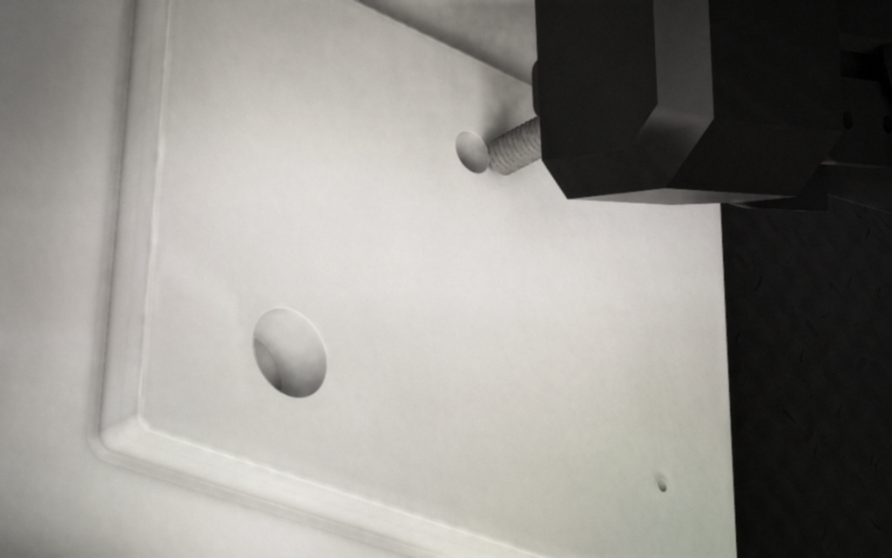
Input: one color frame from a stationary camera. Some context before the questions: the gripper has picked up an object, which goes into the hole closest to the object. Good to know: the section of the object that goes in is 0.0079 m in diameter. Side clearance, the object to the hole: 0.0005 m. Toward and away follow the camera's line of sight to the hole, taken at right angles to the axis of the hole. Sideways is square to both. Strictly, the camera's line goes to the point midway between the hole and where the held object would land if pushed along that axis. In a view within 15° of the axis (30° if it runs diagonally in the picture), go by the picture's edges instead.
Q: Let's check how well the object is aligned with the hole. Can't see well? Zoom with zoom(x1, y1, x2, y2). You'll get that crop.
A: zoom(430, 100, 560, 230)
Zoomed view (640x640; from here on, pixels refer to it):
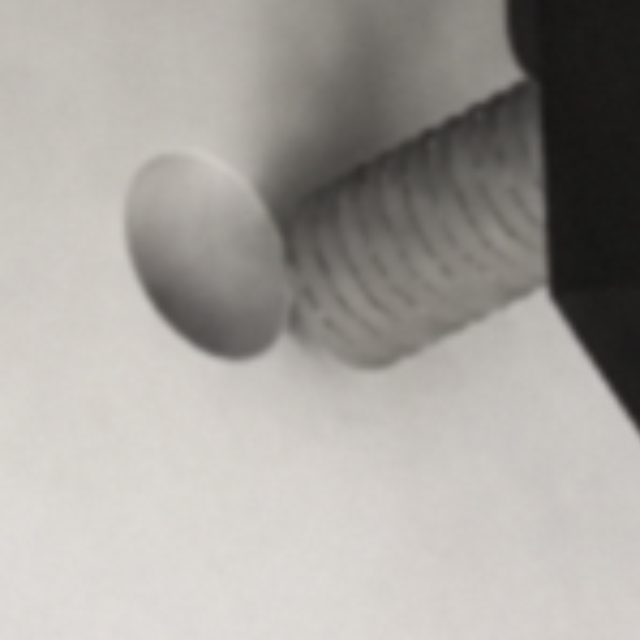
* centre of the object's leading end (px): [345, 281]
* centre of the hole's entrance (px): [210, 253]
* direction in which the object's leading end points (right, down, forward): [-0.70, 0.33, 0.64]
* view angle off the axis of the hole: 50°
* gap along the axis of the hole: 2.4 mm
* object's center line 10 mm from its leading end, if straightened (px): [512, 191]
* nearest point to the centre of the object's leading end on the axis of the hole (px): [249, 232]
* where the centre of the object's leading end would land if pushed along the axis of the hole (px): [306, 302]

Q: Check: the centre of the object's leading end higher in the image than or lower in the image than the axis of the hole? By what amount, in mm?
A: lower, 3.7 mm

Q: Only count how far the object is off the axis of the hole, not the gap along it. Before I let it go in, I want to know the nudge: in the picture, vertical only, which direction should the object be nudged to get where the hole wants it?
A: Up

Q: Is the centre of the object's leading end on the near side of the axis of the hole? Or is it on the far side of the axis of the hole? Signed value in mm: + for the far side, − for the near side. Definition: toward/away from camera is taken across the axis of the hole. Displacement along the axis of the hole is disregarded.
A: 3.9

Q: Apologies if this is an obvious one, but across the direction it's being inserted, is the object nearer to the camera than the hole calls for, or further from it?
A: further
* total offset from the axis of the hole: 5.4 mm
